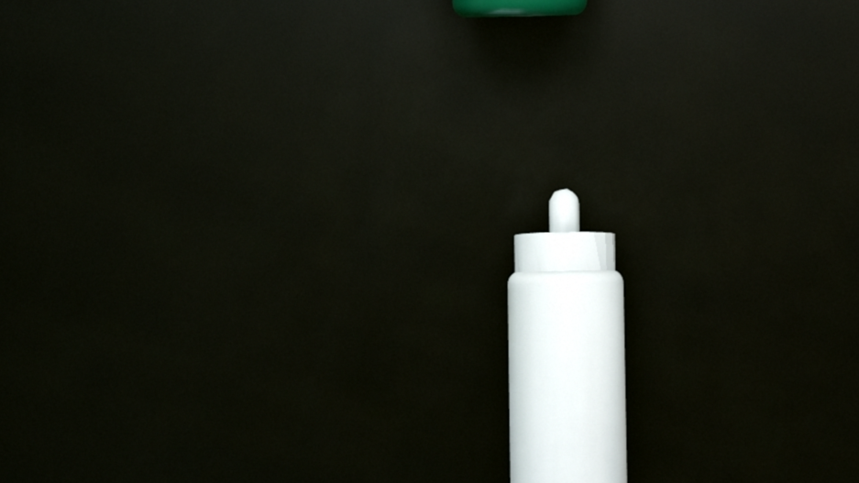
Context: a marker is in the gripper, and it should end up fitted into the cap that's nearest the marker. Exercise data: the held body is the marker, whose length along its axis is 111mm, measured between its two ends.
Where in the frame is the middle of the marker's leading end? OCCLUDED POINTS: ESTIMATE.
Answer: (563, 189)

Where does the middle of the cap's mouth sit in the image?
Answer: (520, 15)

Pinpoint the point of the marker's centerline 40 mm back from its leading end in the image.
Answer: (568, 461)

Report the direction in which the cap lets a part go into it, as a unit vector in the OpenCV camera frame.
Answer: [-0.02, -0.98, -0.20]

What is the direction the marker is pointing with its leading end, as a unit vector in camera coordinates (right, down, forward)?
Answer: [-0.02, -1.00, 0.05]

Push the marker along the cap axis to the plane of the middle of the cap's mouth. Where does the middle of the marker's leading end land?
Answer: (559, 14)

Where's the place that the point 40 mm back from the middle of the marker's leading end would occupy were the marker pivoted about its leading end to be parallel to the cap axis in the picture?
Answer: (569, 444)

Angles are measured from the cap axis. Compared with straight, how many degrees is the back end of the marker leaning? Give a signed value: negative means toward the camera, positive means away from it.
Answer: -14°

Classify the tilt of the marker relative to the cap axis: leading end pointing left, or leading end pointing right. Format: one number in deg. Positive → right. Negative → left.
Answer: 1
